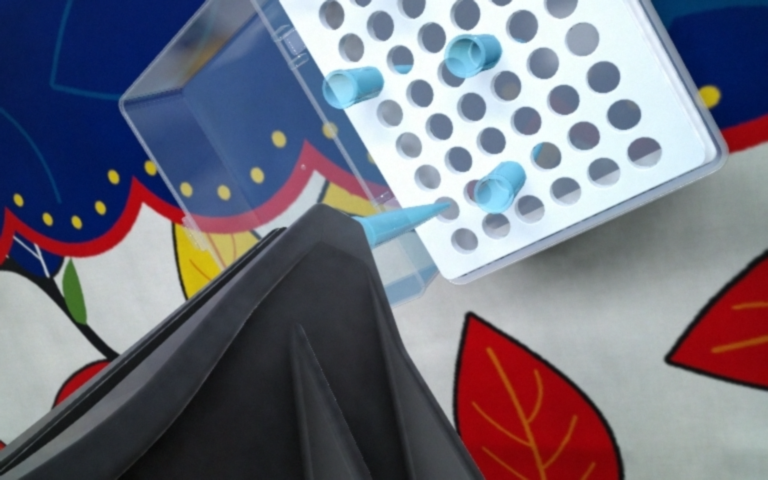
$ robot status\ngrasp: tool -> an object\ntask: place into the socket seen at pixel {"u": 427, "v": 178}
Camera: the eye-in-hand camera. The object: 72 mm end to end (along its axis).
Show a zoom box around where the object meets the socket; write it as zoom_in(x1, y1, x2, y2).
zoom_in(370, 120, 510, 260)
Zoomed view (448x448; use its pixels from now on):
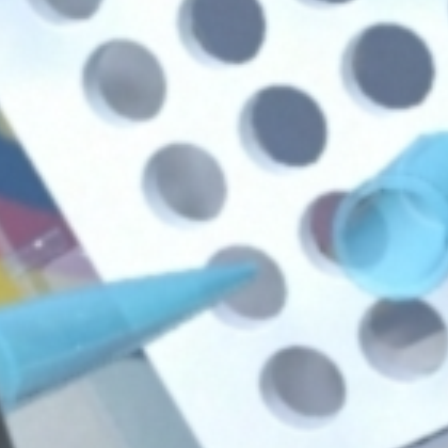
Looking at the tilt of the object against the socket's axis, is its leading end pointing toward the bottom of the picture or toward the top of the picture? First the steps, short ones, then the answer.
Leading end at [251, 271]
30 mm back along its center line: [105, 322]
If it were straight, that would be at [130, 381]
The difference has a component of 53.1 px toward the top of the picture
At about 12.67 px/mm, that's 53.1 / 12.67 = 4.2 mm
Its rear end leans asin(4.2 / 30) = 8° that way, so its leading end points toward the bottom of the picture
Answer: Down
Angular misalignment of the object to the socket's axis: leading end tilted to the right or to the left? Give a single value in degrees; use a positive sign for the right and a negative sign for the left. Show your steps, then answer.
Leading end at [251, 271]
30 mm back along its center line: [105, 322]
If it were straight, that would be at [130, 381]
The difference has a component of 28.1 px to the left
At about 12.69 px/mm, that's 28.1 / 12.69 = 2.2 mm
Its rear end leans asin(2.2 / 30) = 4° that way, so its leading end points to the right
Answer: 4
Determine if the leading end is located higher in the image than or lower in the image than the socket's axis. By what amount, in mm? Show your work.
Leading end at [251, 271], socket at [183, 188]
Gap along the axis ≈ 2.2 mm
Pushed straight in, it lands at [258, 264]
Its miss has a component of 67.1 px toward the bottom of the picture
Scale that way ≈ 10.91 px/mm
Offset = 67.1 / 10.91 = 6.2 mm
Answer: Lower, 6.2 mm
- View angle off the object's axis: 22 deg
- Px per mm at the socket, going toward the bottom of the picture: 11.0
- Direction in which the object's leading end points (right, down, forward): [0.45, -0.18, 0.87]
